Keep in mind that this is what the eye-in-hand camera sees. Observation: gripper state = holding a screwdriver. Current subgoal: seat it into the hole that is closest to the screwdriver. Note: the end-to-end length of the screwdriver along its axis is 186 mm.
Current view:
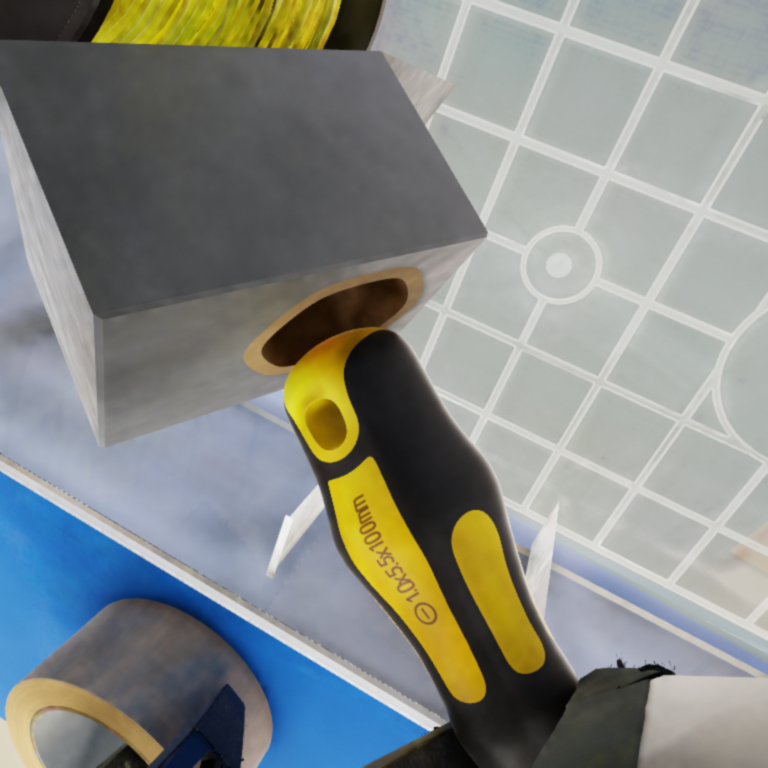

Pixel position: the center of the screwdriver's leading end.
(331, 343)

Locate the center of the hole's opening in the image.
(337, 325)

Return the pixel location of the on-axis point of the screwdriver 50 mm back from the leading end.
(472, 620)

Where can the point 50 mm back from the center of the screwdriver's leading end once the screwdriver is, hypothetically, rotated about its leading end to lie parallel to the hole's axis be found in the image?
(470, 622)

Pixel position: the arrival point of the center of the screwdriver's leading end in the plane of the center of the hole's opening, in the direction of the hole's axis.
(329, 339)

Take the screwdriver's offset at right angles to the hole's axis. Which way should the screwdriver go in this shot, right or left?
It should go right.

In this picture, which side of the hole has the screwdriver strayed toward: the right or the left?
It has strayed toward the left.

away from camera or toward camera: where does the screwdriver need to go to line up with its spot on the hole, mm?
toward camera, 5 mm

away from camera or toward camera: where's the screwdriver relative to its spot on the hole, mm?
away from camera, 5 mm

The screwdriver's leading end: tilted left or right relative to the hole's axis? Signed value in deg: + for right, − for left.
0

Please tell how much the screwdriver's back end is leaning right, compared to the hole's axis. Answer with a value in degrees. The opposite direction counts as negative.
0

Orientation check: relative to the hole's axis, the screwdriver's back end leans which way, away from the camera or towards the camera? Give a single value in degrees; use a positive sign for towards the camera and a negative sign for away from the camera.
0
